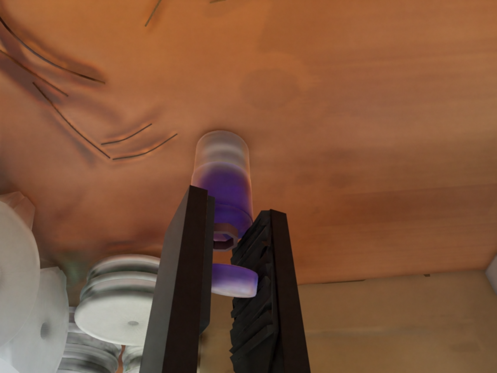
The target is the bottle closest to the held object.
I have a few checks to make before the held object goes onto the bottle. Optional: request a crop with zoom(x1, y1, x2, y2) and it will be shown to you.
zoom(160, 160, 320, 320)
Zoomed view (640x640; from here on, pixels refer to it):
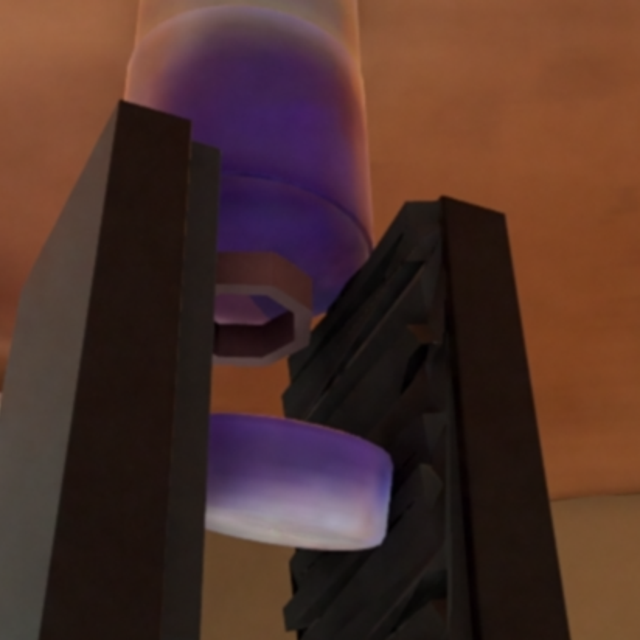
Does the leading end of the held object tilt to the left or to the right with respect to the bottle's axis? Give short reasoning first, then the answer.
Leading end at (286, 438)
10 mm back along its center line: (266, 567)
If it were straight, that would be at (285, 554)
The difference has a component of 18.6 px to the left
At about 13.16 px/mm, that's 18.6 / 13.16 = 1.4 mm
Its tail end leans asin(1.4 / 10) = 8° that way, so its leading end points to the right
Answer: right
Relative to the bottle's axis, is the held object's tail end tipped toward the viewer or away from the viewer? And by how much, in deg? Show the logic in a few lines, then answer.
If it were straight, the held object would be seen about 58° from end-on
It's seen about 78° from end-on
Its tail end leans 78 - 58 = 20° away from the viewer, so its leading end points toward the viewer
Answer: 20 deg away
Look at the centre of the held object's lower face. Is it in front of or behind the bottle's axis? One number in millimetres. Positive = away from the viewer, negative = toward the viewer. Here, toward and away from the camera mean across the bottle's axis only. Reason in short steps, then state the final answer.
Leading end at (286, 438), bottle at (241, 326)
Gap along the axis ≈ 17.9 mm
Pushed straight on, it lands at (286, 260)
Its miss has a component of 67.0 px toward the viewer
Scale that way ≈ 6.71 px/mm
Offset = 67.0 / 6.71 = 10.0 mm
Answer: -10.0
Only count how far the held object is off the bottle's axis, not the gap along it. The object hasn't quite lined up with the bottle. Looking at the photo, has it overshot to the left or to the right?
It has overshot to the right.
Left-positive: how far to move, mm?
3.9 mm
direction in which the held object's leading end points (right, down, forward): [0.13, -0.90, 0.41]
